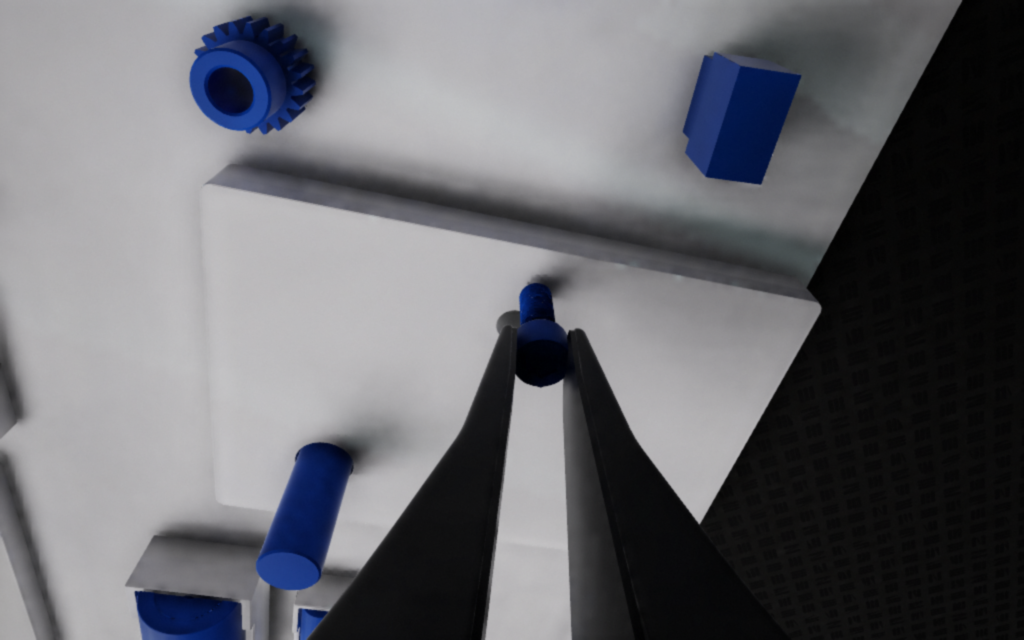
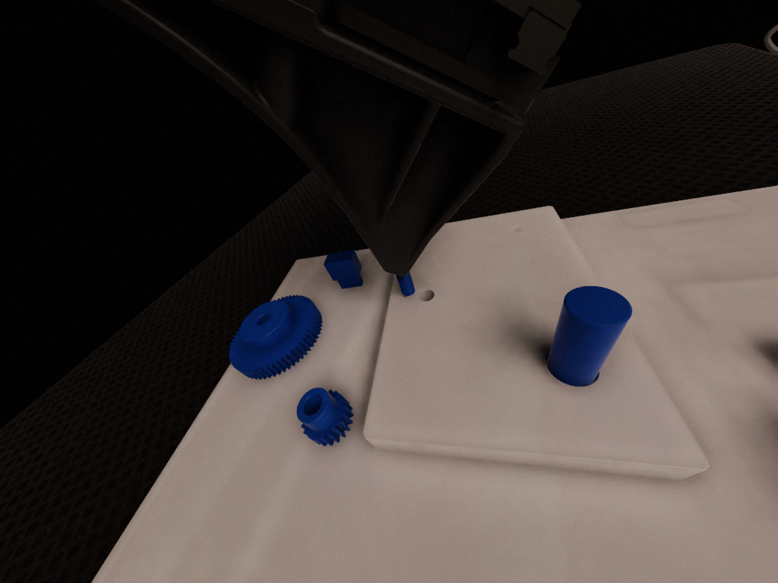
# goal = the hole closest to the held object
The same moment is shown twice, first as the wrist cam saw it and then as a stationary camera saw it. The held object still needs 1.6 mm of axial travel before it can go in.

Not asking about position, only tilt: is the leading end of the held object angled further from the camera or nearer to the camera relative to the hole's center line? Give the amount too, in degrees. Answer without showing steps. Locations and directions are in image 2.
0.0 deg
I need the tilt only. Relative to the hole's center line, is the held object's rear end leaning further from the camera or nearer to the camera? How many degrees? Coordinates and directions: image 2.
0.0 deg
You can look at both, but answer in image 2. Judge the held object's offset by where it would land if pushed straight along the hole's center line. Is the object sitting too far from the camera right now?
Yes
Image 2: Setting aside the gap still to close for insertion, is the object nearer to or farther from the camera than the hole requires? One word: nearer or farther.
farther
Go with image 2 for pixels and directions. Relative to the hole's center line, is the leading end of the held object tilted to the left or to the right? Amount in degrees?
0.3 deg left
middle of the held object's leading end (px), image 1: (535, 296)
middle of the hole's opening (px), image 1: (514, 326)
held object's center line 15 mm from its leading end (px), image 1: (538, 329)
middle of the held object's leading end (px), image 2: (408, 291)
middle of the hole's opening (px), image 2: (426, 295)
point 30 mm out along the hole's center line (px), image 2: (415, 254)
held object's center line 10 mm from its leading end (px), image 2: (404, 279)
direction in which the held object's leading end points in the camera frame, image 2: [0.27, 0.69, 0.67]
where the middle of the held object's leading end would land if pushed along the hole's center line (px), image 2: (409, 293)
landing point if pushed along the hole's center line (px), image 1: (535, 292)
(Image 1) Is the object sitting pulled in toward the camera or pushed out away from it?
Pulled in toward the camera, 9 mm.
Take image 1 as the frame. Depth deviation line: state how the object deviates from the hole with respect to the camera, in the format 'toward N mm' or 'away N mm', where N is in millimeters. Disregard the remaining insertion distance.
toward 9 mm
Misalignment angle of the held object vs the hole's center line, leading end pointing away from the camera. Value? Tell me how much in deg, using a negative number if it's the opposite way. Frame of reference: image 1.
-0.3
